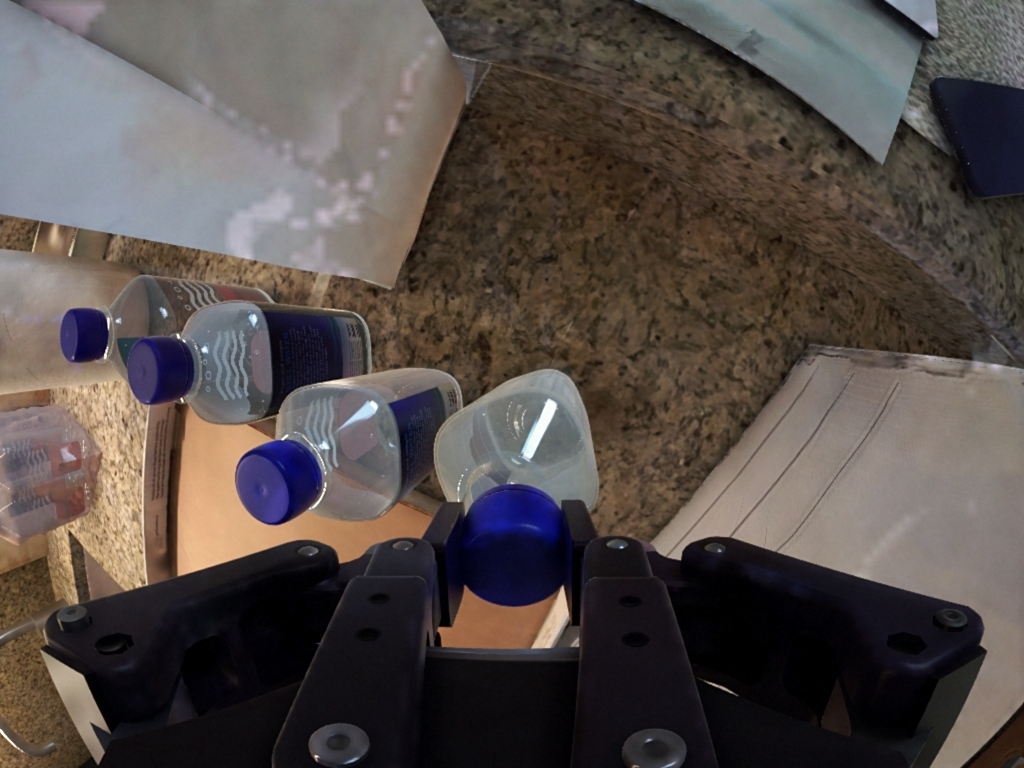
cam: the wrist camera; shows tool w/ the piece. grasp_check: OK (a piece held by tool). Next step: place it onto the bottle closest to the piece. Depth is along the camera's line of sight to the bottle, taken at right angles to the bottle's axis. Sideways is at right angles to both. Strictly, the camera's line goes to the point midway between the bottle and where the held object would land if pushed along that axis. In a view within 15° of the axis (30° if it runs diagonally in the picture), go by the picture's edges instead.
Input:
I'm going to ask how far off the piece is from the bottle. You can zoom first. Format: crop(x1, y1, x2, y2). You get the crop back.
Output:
crop(400, 420, 630, 650)
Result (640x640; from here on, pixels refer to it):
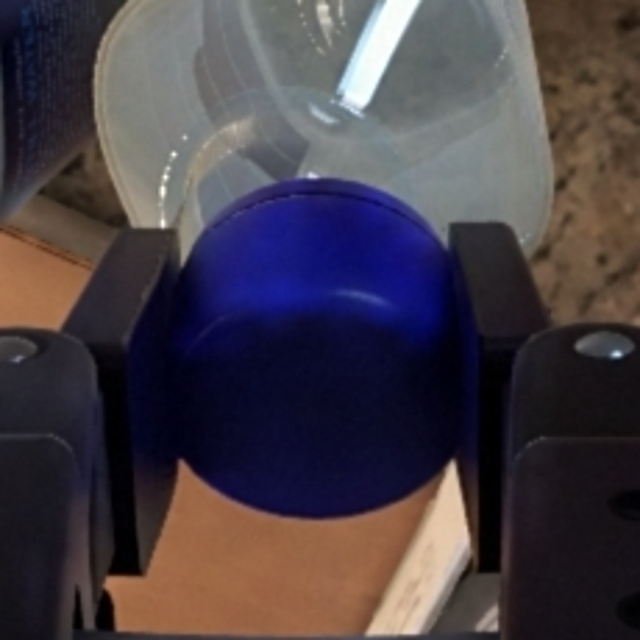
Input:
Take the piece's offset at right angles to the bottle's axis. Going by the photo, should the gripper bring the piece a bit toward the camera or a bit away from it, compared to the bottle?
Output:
A bit away from the camera, 3.1 mm.
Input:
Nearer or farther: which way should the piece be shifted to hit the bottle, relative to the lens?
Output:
Farther
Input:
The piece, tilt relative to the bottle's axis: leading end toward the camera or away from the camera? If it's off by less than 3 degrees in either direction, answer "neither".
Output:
Toward
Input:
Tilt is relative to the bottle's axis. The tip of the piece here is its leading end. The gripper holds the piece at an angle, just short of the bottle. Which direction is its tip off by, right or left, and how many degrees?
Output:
Left, 10 degrees
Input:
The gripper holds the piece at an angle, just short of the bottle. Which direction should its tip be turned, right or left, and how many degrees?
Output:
Right, 10 degrees
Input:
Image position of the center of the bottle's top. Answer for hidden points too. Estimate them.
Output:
[261, 271]
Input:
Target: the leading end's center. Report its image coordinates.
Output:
[318, 288]
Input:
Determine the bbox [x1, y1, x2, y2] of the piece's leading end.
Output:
[183, 172, 453, 390]
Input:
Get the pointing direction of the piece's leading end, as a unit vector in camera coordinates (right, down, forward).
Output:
[0.02, -0.30, 0.95]
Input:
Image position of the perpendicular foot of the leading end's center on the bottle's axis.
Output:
[252, 290]
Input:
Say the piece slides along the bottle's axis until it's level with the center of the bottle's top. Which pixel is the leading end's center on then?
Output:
[325, 269]
